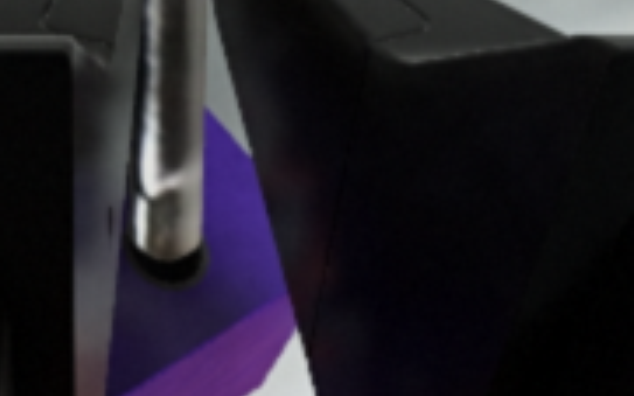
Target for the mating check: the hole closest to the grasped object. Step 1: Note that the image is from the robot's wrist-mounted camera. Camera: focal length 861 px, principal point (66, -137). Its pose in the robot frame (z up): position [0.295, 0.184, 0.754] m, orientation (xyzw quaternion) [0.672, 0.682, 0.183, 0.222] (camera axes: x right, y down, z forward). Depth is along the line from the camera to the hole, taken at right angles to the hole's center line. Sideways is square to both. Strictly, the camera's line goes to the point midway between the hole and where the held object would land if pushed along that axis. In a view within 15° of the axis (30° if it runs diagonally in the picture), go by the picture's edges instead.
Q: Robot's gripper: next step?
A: Swing the grasped object's back end 19 degrees to the right and 19 degrees toward the viewer, pivoting on its leading end. Shift the grasped object 5.1 mm away from the viewer. Then guide it straight in.
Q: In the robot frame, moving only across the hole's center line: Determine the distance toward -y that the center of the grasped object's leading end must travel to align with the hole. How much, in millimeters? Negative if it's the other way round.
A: -2.1
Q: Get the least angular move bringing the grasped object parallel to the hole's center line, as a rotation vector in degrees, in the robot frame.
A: [4, 24, -11]
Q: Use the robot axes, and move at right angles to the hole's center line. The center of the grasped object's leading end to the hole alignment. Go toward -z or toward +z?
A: -z
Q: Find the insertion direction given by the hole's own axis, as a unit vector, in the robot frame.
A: [0.98, -0.18, 0.00]
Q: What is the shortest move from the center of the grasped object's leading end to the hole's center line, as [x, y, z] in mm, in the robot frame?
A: [0.4, 2.1, -4.6]
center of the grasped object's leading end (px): (164, 247)
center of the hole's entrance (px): (166, 247)
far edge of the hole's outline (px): (178, 219)
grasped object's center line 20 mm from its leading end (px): (167, 112)
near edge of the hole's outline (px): (153, 277)
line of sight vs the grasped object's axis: 57 degrees
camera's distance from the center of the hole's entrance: 14.1 cm
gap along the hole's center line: 6.9 mm
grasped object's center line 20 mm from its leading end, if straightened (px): (201, 157)
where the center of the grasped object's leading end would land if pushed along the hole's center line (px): (153, 274)
